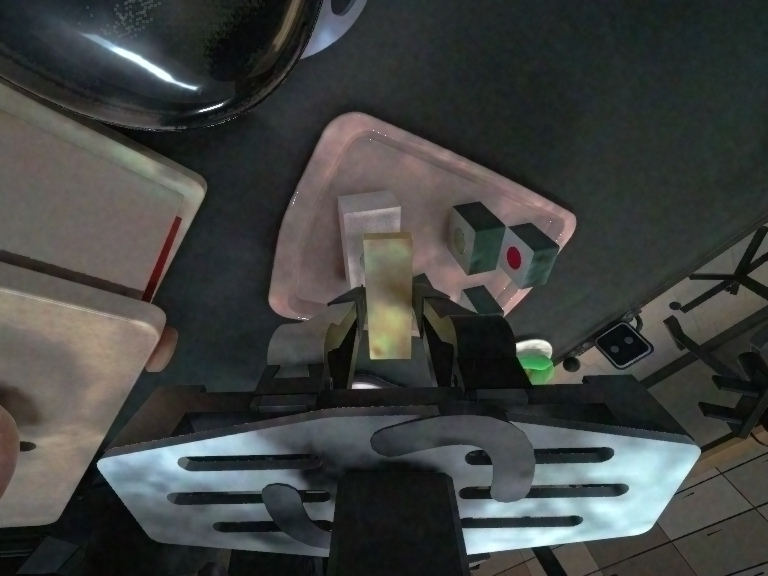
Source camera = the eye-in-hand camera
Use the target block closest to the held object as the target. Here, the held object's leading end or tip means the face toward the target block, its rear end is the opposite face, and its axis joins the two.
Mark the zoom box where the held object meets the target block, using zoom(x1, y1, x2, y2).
zoom(280, 140, 480, 340)
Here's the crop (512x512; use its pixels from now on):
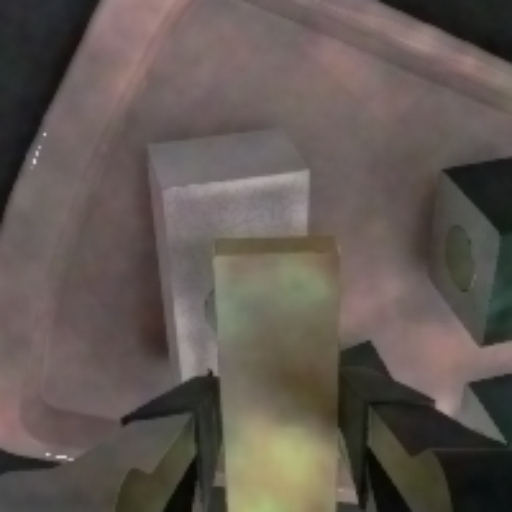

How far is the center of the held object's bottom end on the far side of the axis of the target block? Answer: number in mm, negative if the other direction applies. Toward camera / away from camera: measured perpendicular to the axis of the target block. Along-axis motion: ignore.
-0.3

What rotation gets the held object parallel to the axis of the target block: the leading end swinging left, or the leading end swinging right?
Left

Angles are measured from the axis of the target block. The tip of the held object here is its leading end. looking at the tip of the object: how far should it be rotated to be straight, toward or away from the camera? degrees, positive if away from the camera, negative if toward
-17°

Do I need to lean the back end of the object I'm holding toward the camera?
No.
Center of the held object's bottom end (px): (279, 400)
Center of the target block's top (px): (241, 307)
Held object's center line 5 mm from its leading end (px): (279, 412)
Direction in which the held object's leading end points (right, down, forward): [0.01, -0.48, 0.88]
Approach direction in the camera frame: [-0.26, -0.64, 0.72]
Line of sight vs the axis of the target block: 38°
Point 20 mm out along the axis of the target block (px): (261, 356)
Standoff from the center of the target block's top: 35.9 mm
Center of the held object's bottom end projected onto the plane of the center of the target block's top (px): (240, 306)
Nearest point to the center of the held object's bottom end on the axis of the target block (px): (280, 401)
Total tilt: 20°
